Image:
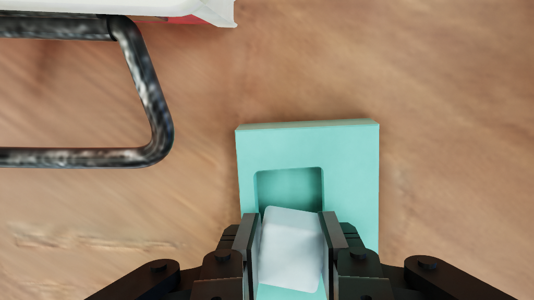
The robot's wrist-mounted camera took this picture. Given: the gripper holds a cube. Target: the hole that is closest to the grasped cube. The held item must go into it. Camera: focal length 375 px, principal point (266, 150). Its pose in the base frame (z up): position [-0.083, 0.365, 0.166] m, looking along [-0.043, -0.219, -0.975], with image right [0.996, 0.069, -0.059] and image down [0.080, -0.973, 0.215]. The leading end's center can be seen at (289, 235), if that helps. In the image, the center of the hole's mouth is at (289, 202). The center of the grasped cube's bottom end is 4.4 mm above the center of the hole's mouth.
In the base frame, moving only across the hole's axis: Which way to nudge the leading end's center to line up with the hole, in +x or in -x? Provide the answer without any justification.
-x

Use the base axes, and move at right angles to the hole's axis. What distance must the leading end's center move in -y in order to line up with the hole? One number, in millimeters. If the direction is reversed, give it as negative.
-13.2

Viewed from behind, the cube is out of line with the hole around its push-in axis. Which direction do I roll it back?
Counterclockwise

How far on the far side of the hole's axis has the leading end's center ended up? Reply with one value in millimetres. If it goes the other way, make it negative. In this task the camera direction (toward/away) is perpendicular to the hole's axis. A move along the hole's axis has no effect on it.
13.2

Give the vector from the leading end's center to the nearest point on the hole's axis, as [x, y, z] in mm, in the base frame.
[-0.9, 13.2, 0.0]

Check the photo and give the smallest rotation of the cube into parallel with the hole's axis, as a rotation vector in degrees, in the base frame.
[1, 0, 0]

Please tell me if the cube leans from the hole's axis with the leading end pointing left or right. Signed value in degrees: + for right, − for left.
0

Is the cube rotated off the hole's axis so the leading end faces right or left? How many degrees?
0 degrees

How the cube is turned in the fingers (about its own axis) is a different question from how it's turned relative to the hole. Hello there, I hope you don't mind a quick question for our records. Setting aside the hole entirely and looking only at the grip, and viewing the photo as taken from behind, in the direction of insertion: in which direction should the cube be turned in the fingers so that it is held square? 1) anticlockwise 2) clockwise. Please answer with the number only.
1

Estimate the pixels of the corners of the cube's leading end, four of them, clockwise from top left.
(266, 201), (324, 213), (310, 269), (254, 257)

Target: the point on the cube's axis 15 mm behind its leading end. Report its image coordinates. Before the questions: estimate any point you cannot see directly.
(289, 252)

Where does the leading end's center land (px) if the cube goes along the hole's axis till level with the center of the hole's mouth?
(289, 231)

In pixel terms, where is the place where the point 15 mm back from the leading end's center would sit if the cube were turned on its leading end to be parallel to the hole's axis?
(289, 252)

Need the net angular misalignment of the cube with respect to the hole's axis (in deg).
1
